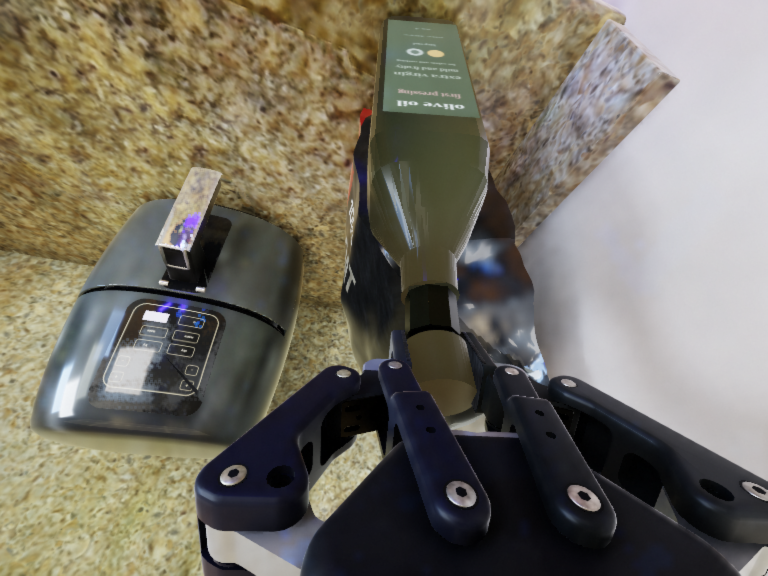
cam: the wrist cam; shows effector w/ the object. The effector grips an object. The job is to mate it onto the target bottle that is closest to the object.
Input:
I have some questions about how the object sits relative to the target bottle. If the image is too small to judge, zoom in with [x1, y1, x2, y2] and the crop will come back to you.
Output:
[350, 290, 470, 410]
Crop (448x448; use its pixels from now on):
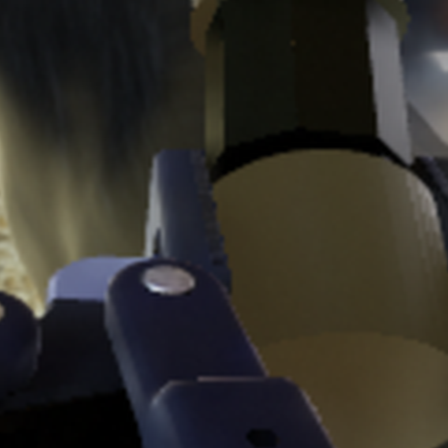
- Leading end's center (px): (311, 225)
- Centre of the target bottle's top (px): (307, 175)
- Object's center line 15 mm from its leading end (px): (324, 327)
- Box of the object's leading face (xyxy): [188, 146, 435, 295]
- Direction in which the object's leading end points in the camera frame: [0.00, -0.68, 0.73]
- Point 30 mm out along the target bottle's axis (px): (321, 412)
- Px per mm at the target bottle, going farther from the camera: 3.4
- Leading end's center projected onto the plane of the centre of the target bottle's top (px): (308, 189)
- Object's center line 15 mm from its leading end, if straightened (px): (318, 339)
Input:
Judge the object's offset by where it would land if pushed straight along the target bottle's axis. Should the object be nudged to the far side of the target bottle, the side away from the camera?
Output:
No
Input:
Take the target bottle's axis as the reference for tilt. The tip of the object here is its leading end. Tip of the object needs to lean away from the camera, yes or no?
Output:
No
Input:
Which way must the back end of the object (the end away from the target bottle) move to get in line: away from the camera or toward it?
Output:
Away from the camera
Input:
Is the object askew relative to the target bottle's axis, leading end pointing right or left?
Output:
Left
